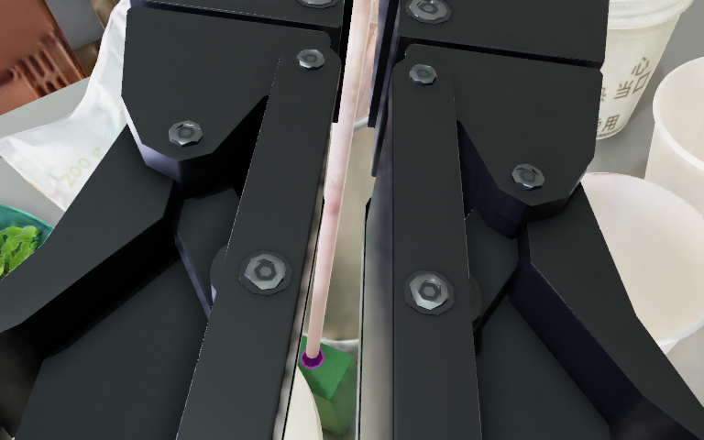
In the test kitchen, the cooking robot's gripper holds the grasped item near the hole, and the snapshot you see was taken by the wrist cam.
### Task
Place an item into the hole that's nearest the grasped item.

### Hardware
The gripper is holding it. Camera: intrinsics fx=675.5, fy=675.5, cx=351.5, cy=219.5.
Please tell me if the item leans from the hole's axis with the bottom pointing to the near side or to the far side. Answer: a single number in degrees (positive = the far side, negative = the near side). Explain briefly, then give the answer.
Bottom at (312, 353)
50 mm back along its center line: (320, 295)
If it were straight, that would be at (291, 294)
The difference has a component of 9.2 px to the near side
At about 2.18 px/mm, that's 9.2 / 2.18 = 4.2 mm
Its top leans asin(4.2 / 50) = 5° that way, so its bottom points to the far side
Answer: 5
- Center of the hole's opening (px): (312, 357)
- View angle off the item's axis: 26°
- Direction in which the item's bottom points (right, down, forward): [-0.11, 0.60, 0.79]
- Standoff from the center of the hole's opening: 1.5 mm
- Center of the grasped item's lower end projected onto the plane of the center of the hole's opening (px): (312, 354)
